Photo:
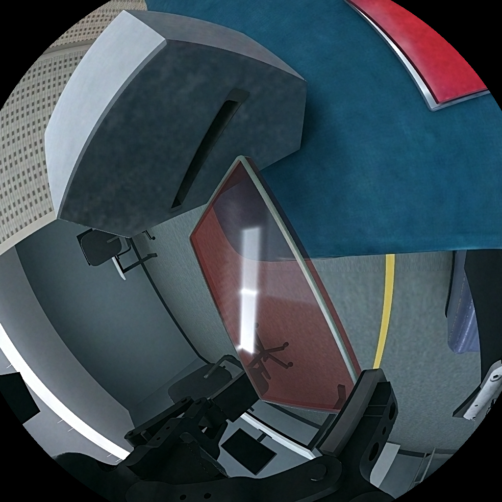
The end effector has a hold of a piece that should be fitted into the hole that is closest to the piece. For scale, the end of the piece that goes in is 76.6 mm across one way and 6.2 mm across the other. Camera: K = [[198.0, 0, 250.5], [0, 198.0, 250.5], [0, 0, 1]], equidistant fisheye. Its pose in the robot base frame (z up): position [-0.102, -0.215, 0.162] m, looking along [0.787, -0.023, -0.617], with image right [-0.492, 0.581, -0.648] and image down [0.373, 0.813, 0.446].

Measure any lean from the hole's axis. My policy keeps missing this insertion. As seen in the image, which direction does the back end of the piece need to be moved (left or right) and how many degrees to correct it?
Right, 7.8 degrees
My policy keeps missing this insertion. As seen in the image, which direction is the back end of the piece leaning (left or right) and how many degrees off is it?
Left, 7.8 degrees
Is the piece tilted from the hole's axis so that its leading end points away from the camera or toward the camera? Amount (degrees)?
Away, 14.1°
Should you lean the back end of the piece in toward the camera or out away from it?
away
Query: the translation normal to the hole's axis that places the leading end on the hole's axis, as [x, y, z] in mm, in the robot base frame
[-18.0, 1.2, 8.6]
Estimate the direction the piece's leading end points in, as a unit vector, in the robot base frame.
[0.05, -0.97, -0.25]
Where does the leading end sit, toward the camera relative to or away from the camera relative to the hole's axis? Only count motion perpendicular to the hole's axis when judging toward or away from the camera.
Away
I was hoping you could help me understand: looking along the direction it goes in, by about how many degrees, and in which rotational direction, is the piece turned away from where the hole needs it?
3.2° clockwise
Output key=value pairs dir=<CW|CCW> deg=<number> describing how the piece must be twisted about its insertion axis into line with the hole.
dir=CCW deg=3.2
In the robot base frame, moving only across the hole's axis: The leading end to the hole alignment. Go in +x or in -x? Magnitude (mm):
-x, 18.0 mm
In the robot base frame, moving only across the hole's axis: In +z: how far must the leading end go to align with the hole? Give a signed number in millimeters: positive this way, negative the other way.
8.6
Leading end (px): (210, 203)
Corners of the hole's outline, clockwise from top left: (226, 99), (242, 101), (181, 204), (170, 208)
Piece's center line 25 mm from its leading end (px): (227, 242)
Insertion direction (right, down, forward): [-0.55, -0.84, -0.03]
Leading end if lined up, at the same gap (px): (210, 189)
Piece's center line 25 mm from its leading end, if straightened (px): (234, 240)
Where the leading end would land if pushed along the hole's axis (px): (197, 183)
